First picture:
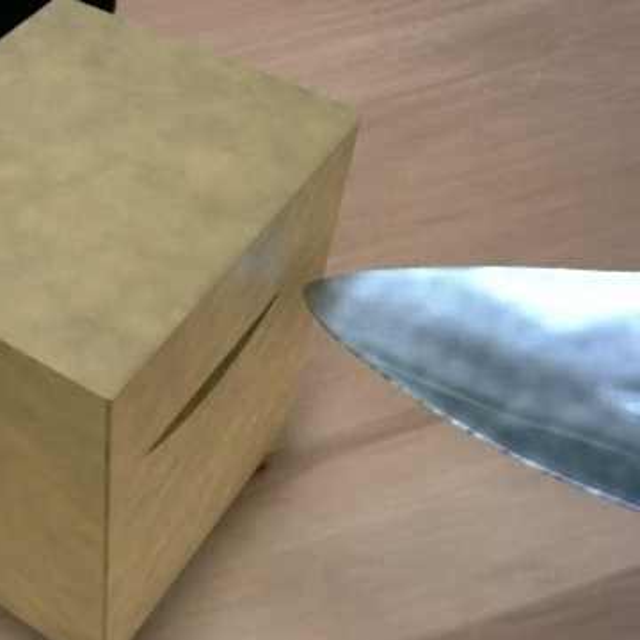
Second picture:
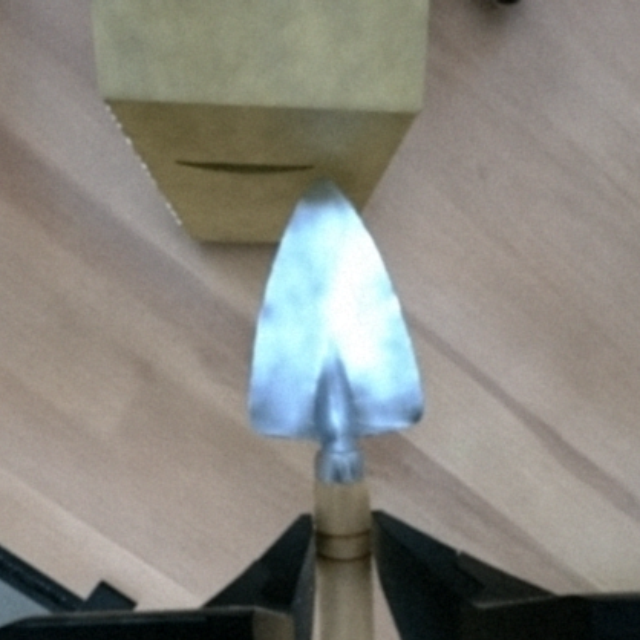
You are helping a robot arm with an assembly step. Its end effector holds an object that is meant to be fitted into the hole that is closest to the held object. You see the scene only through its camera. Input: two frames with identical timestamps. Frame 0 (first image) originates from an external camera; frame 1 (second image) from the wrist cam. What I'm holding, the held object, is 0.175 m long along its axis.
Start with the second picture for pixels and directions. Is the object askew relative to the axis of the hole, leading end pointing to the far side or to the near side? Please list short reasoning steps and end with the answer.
If it were straight, the object would be seen about 64° from end-on
It's seen about 58° from end-on
Its tail end leans 64 - 58 = 6° to the near side, so its leading end points to the far side
So: far side
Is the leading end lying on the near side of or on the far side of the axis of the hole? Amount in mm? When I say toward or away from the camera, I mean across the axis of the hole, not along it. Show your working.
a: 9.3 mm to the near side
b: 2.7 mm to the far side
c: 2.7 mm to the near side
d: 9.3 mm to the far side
The second picture: leading end at [322, 176], hole at [245, 169]
The first picture: leading end at [303, 287], hole at [214, 378]
Let g be the gap along the axis, d the offset away from the second picture's camera, and s the offset to the right in the second picture
s ≈ 21.9 mm
In the second picture it looks 0.6 mm out along the axis: 0.89 g + 0.44 d - 0.04 s = 0.6
In the first picture it looks -19.7 mm across the axis (down is positive): 0.57 d - 0.83 s = -19.7
Solving: g = 3.0 mm, d = -2.7 mm
So: c
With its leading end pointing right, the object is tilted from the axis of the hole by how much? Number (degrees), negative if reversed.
-3
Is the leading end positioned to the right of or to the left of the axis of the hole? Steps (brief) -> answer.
Leading end at [322, 176], hole at [245, 169]
Gap along the axis ≈ 3.2 mm
Pushed straight in, it lands at [322, 164]
Its miss has a component of 77.1 px right
Scale that way ≈ 3.52 px/mm
Offset = 77.1 / 3.52 = 21.9 mm
So: right
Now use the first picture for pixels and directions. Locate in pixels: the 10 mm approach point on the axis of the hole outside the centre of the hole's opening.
[271, 408]
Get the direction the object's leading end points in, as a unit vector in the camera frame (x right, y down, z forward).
[-0.83, -0.33, 0.46]
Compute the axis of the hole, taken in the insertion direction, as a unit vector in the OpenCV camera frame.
[-0.81, -0.44, 0.39]
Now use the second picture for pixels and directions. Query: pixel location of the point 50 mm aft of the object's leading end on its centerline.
[331, 355]
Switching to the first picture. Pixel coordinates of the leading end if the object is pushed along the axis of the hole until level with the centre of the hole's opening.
[286, 279]
